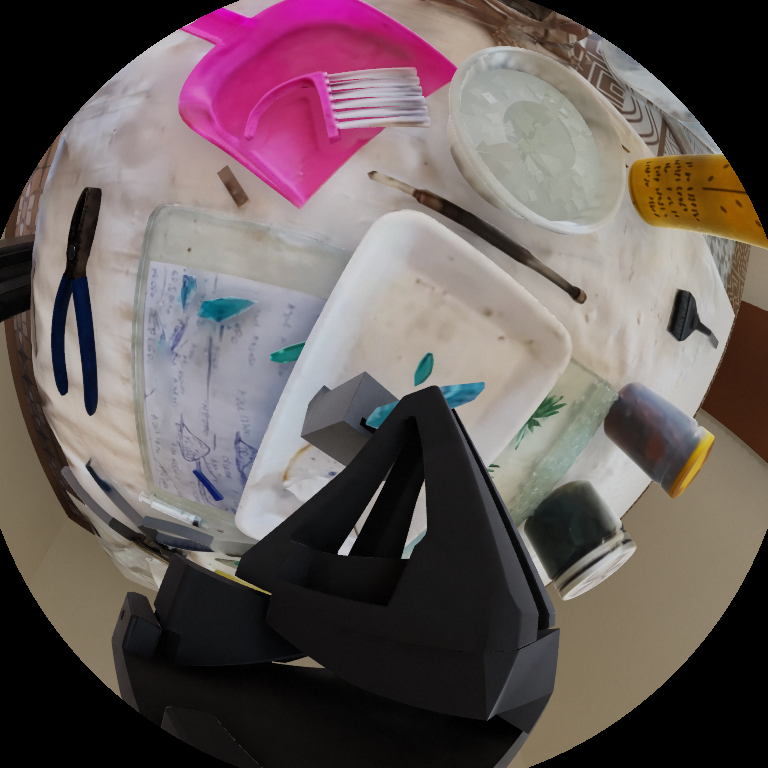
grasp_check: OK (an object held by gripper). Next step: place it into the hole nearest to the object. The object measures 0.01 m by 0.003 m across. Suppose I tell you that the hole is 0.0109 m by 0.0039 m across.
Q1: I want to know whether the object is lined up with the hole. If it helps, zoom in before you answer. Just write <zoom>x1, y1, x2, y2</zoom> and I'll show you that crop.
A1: <zoom>300, 370, 400, 470</zoom>
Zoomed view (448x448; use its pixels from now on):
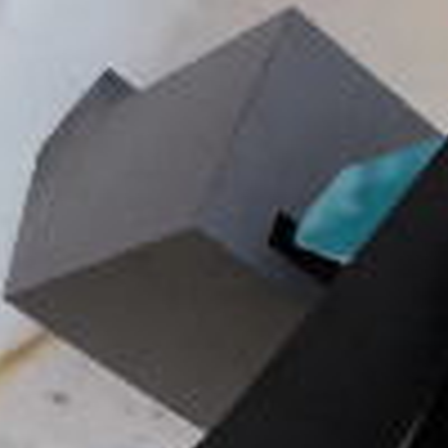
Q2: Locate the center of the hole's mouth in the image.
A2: [315, 258]
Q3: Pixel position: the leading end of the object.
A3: [302, 236]
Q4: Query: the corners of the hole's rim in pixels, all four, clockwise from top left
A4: [280, 209], [361, 271], [349, 304], [266, 243]
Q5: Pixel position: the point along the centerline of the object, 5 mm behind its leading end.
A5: [344, 224]
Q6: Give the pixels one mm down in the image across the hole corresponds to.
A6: 10.5
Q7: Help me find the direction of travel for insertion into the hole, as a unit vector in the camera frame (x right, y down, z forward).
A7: [-0.66, 0.31, 0.69]
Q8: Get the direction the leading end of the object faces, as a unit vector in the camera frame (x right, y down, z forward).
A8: [-0.78, 0.30, 0.55]
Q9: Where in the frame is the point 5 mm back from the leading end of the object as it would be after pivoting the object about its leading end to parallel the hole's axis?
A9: [337, 224]
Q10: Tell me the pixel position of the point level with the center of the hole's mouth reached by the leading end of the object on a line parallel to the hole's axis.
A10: [291, 240]
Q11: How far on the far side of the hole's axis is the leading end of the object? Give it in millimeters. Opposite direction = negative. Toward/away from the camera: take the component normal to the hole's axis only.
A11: -2
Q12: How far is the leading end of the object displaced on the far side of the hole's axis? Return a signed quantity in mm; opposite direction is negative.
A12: -2
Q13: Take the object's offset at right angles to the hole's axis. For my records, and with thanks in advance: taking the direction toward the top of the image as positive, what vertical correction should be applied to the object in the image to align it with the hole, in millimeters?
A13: -2 mm
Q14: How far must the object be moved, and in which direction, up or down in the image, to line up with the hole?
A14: 2 mm down
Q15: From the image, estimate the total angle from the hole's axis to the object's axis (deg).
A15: 11
